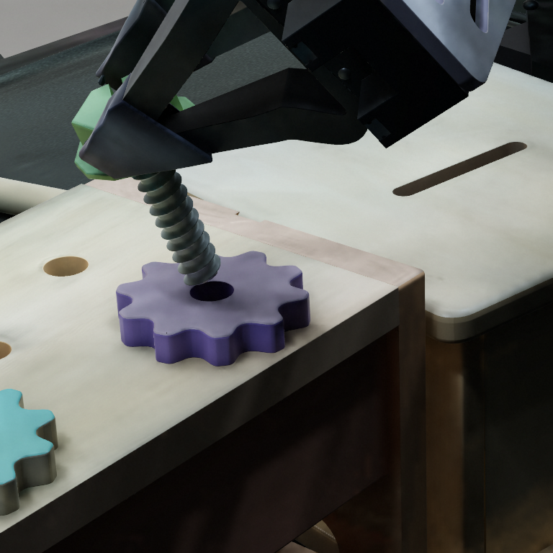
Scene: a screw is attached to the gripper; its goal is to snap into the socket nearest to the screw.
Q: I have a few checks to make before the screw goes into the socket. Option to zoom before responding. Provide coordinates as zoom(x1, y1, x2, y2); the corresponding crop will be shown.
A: zoom(90, 120, 290, 320)
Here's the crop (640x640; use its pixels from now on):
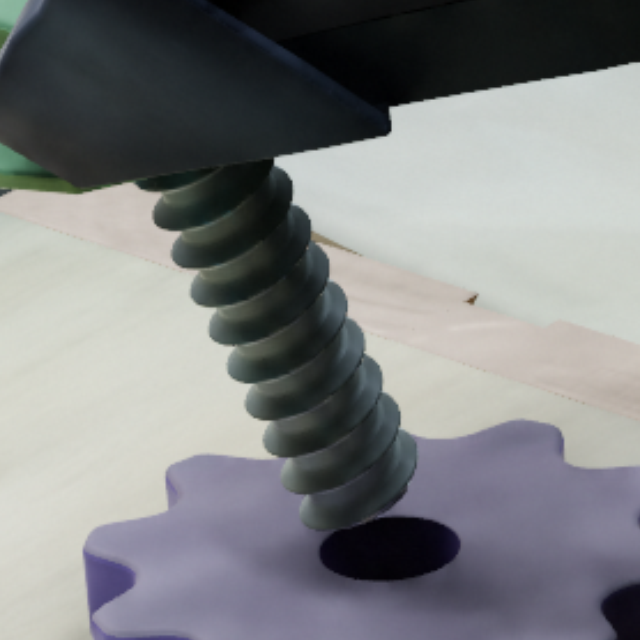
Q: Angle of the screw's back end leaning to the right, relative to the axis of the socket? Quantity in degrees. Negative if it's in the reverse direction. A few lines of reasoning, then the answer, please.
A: Leading end at [361, 500]
30 mm back along its center line: [226, 221]
If it were straight, that would be at [335, 177]
The difference has a component of 111.9 px to the left
At about 12.09 px/mm, that's 111.9 / 12.09 = 9.3 mm
Its back end leans asin(9.3 / 30) = 18° that way, so its leading end points to the right
So: -18
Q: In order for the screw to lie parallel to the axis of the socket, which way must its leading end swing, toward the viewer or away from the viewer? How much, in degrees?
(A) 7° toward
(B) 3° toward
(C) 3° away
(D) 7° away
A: A
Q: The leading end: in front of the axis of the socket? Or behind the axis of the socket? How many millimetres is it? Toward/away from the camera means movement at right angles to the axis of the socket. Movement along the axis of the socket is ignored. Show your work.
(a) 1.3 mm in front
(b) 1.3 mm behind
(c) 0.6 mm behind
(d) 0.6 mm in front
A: Leading end at [361, 500], socket at [389, 547]
Gap along the axis ≈ 4.0 mm
Pushed straight in, it lands at [364, 542]
Its miss has a component of 6.7 px away from the viewer
Scale that way ≈ 5.33 px/mm
Offset = 6.7 / 5.33 = 1.3 mm
So: b
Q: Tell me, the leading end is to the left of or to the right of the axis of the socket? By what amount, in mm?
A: 2.1 mm left
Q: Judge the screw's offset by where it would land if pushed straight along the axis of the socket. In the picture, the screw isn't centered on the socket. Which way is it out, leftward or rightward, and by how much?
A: Leftward, 2.1 mm
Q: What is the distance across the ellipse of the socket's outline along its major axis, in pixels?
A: 141
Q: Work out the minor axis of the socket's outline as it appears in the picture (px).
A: 64
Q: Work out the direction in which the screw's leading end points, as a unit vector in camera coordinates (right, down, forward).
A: [0.35, 0.77, 0.54]
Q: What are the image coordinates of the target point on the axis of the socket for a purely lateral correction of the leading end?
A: [386, 505]
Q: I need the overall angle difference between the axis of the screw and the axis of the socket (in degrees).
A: 19
